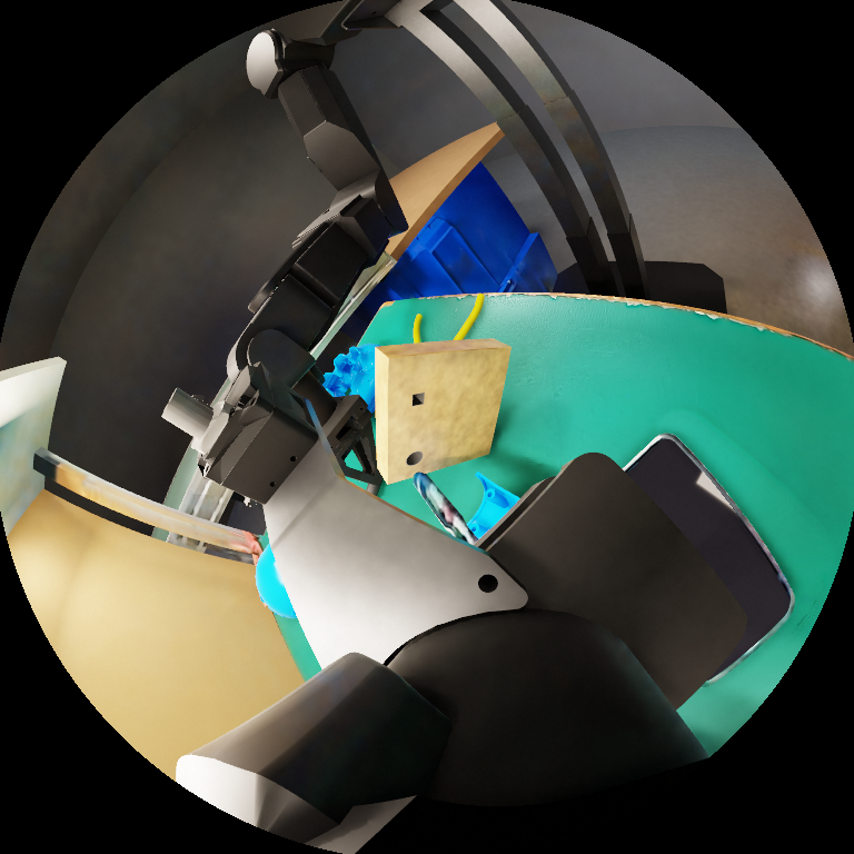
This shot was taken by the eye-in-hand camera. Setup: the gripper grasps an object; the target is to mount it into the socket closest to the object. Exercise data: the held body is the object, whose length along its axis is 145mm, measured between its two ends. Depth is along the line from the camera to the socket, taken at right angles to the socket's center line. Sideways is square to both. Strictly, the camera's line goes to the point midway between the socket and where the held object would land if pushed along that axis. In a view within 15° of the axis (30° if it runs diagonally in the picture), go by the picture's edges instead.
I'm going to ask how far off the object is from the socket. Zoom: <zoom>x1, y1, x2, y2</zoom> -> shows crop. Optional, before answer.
<zoom>350, 430, 470, 550</zoom>
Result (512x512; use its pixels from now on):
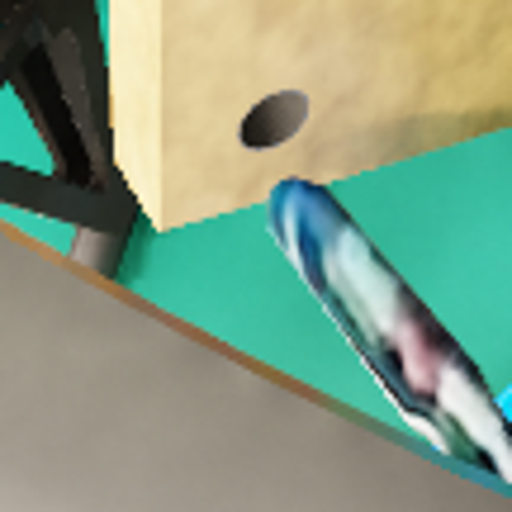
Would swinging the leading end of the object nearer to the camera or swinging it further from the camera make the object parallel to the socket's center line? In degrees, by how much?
0°
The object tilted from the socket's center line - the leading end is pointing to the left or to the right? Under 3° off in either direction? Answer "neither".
neither
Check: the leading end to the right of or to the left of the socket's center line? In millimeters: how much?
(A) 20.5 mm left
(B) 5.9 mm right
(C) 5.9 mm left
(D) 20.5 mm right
C
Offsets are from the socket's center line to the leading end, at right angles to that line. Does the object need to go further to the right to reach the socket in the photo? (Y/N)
Y
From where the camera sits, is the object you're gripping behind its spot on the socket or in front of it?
Behind
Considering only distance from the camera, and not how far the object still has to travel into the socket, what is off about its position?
It is too far from the camera
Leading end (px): (283, 189)
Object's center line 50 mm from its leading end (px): (442, 392)
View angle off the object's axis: 49°
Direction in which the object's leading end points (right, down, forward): [-0.48, -0.48, 0.73]
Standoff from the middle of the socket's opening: 10.7 mm
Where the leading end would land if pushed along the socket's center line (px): (255, 152)
